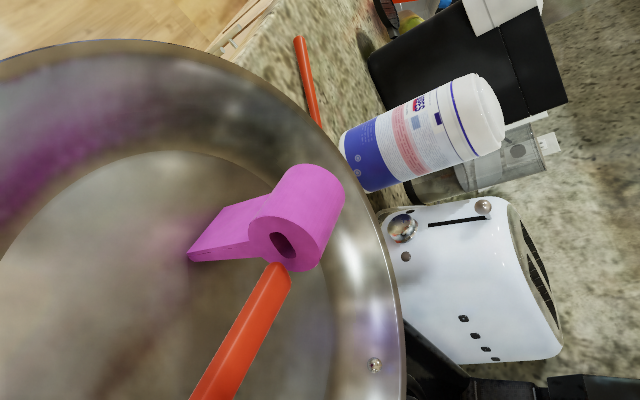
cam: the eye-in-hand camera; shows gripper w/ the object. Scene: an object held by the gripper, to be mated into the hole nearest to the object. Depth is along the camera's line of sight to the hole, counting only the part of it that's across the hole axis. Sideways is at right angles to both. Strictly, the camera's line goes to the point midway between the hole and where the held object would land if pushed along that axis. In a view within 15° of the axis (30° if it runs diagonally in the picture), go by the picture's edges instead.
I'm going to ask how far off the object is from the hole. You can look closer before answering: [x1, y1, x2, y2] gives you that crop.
[180, 190, 370, 380]
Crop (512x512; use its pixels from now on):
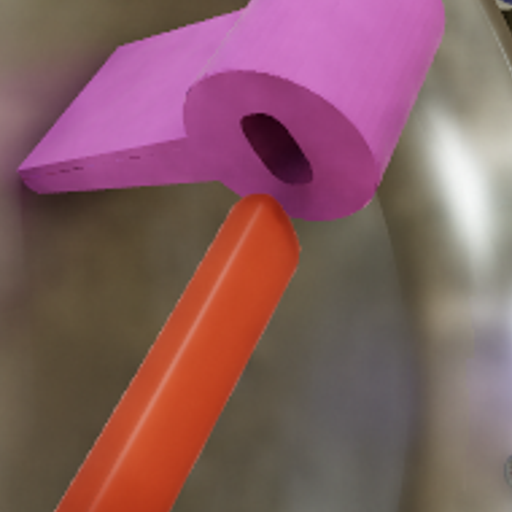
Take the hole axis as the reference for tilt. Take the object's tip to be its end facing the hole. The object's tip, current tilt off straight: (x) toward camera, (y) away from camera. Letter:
y
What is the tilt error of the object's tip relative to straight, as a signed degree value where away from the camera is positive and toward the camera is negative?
+6°
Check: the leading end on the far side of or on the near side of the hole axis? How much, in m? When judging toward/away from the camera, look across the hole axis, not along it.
0.007 m to the far side
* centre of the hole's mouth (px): (277, 150)
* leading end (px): (277, 214)
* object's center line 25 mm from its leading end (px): (218, 322)
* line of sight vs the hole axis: 54°
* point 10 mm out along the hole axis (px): (254, 190)
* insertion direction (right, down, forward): [0.32, -0.62, 0.72]
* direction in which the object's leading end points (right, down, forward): [0.30, -0.54, 0.79]
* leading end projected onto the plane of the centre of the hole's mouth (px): (293, 185)
